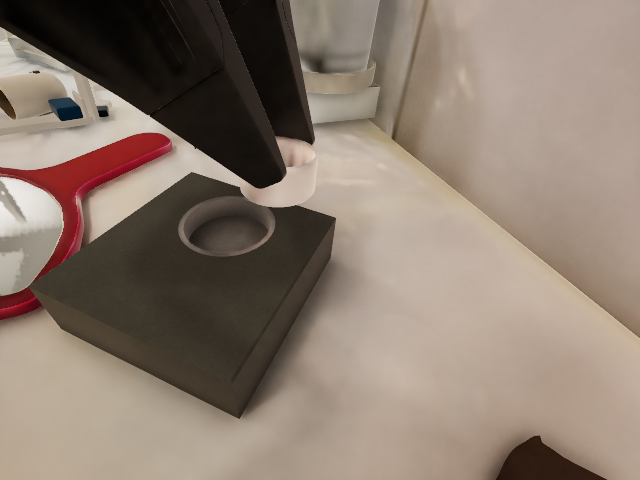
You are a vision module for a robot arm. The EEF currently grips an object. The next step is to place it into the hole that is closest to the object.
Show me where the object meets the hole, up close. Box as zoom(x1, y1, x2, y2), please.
zoom(100, 70, 420, 390)
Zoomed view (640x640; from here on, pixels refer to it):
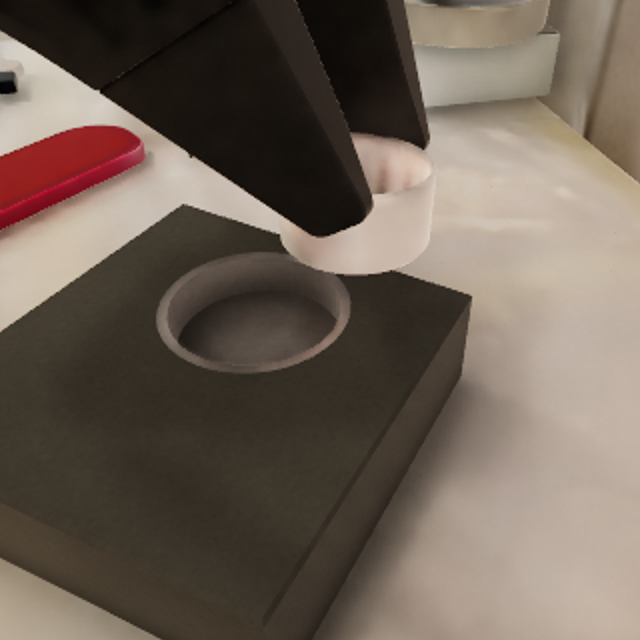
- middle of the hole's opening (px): (256, 306)
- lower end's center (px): (356, 238)
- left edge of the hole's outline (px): (167, 311)
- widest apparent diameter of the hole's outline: 175 px
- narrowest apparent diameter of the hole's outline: 107 px
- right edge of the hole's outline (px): (341, 301)
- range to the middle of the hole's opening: 13.6 cm
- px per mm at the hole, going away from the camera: 3.3
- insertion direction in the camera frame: [-0.08, 0.74, 0.67]
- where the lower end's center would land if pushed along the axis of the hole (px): (356, 301)
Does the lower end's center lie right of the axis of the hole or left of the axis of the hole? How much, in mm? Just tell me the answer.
20 mm right
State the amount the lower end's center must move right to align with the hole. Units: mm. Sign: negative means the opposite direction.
-20
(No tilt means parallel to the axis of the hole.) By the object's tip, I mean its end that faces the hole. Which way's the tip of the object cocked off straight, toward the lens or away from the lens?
Toward
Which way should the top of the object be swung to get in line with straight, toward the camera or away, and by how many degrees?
Toward the camera, 5°
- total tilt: 5°
